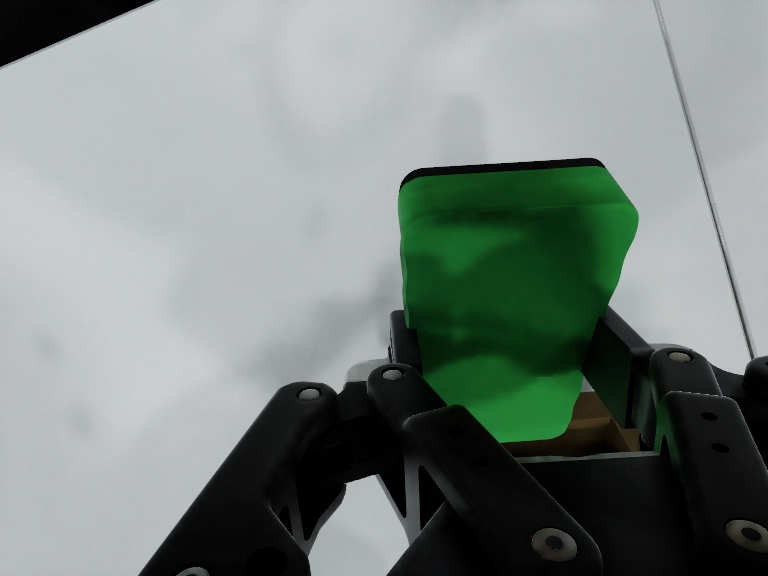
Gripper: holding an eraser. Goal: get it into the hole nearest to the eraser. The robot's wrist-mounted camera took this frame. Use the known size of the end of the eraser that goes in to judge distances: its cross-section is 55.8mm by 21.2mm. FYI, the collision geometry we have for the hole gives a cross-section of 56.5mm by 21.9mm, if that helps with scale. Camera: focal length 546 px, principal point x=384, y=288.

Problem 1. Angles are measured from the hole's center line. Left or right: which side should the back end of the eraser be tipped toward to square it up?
Left

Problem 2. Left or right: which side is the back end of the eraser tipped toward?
Right

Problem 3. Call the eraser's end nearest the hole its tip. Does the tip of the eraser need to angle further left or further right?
Further right

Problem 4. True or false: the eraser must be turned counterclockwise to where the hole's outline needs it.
True

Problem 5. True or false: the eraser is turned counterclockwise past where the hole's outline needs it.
False

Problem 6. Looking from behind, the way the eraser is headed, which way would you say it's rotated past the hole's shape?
Clockwise.

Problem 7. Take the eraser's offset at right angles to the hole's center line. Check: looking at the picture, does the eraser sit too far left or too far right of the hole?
Too far left

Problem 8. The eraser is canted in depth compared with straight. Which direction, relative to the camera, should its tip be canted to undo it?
Toward the camera

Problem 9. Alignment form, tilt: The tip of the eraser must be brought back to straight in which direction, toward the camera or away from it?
The tip must be brought back 7° toward the camera.
